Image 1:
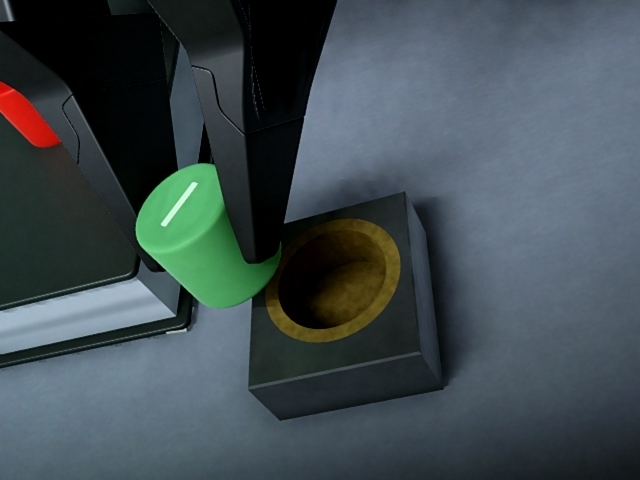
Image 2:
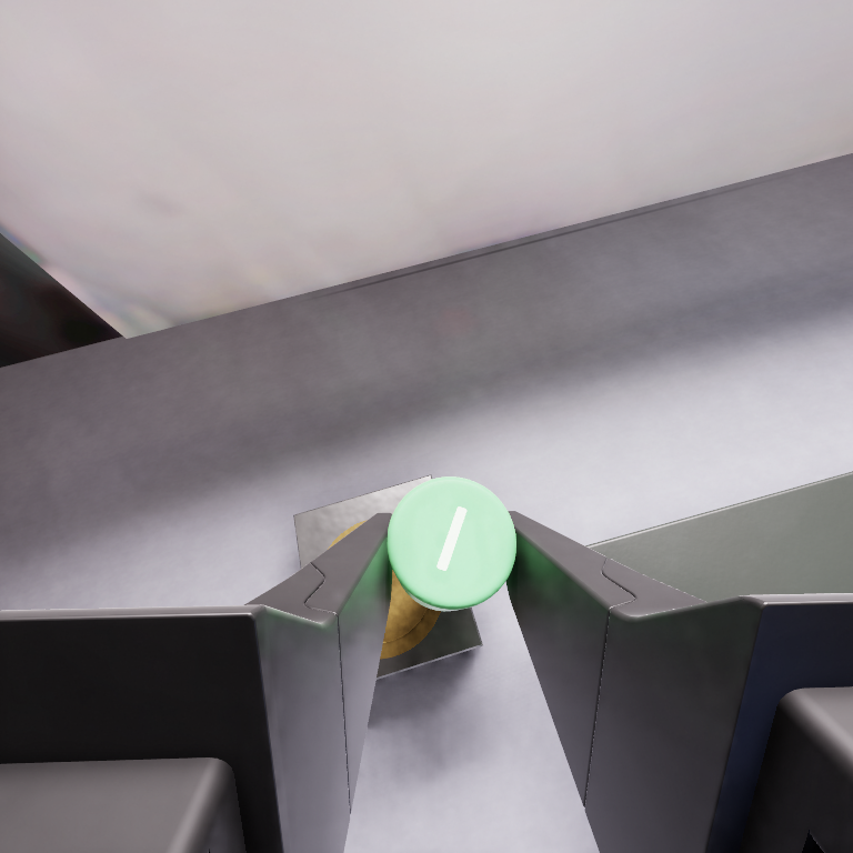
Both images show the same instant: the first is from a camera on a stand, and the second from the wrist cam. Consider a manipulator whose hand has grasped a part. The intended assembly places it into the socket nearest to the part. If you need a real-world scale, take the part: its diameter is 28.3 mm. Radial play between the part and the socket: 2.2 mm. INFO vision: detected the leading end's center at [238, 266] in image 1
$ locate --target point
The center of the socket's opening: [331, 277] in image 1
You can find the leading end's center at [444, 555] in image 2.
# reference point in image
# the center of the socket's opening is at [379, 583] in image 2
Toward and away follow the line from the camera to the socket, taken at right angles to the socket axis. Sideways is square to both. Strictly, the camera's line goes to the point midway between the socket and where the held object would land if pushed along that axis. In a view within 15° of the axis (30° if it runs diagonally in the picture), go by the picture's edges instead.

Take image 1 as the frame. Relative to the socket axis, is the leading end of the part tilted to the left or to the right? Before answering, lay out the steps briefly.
Leading end at [238, 266]
20 mm back along its center line: [198, 223]
If it were straight, that would be at [203, 224]
The difference has a component of 3.9 px to the left
At about 3.89 px/mm, that's 3.9 / 3.89 = 1.0 mm
Its back end leans asin(1.0 / 20) = 3° that way, so its leading end points to the right
Answer: Right
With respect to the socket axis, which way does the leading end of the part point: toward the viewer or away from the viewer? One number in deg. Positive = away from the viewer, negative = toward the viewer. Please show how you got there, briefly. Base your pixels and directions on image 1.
Leading end at [238, 266]
20 mm back along its center line: [198, 223]
If it were straight, that would be at [203, 224]
The difference has a component of 4.4 px away from the viewer
At about 2.6 px/mm, that's 4.4 / 2.6 = 1.7 mm
Its back end leans asin(1.7 / 20) = 5° that way, so its leading end points toward the viewer
Answer: -5
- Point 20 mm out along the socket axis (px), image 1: [303, 237]
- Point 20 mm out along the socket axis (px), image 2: [366, 576]
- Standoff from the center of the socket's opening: 15.1 mm
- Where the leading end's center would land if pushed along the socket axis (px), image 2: [446, 563]
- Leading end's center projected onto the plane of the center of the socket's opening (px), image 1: [261, 294]
